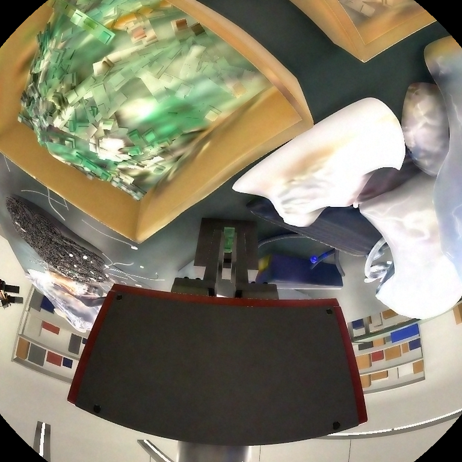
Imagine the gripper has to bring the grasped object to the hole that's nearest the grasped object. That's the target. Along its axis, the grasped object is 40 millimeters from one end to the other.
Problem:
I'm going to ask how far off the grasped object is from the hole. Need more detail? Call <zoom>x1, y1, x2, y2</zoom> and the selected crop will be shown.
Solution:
<zoom>180, 210, 280, 310</zoom>
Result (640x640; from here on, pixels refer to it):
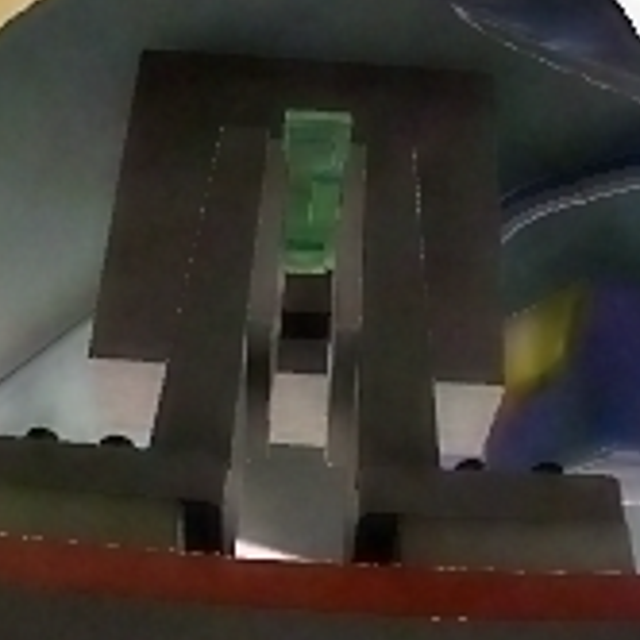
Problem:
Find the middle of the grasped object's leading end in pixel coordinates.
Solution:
(309, 268)
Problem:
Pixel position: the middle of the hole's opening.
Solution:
(305, 325)
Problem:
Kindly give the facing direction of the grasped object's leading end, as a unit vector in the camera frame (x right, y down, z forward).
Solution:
[-0.04, 0.57, 0.82]
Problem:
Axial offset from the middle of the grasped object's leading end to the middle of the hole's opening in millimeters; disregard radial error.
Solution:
21.2 mm
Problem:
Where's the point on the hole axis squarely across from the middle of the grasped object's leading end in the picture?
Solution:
(310, 259)
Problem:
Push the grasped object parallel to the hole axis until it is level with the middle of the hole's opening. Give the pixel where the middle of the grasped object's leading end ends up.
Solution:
(304, 333)
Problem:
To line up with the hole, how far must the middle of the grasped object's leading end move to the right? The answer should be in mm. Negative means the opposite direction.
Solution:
0.1
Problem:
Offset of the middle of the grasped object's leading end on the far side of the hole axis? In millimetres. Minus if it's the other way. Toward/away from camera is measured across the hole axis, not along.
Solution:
-1.7
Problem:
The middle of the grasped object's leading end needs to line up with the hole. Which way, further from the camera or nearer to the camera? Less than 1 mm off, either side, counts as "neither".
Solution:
Further
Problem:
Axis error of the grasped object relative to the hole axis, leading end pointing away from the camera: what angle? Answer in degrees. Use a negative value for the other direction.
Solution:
3
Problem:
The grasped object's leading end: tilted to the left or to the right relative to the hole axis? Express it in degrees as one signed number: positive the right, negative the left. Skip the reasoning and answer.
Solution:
0
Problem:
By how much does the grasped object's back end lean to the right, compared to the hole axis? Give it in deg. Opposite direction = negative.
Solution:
0
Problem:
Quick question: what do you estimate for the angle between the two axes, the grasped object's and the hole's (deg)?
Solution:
3 degrees
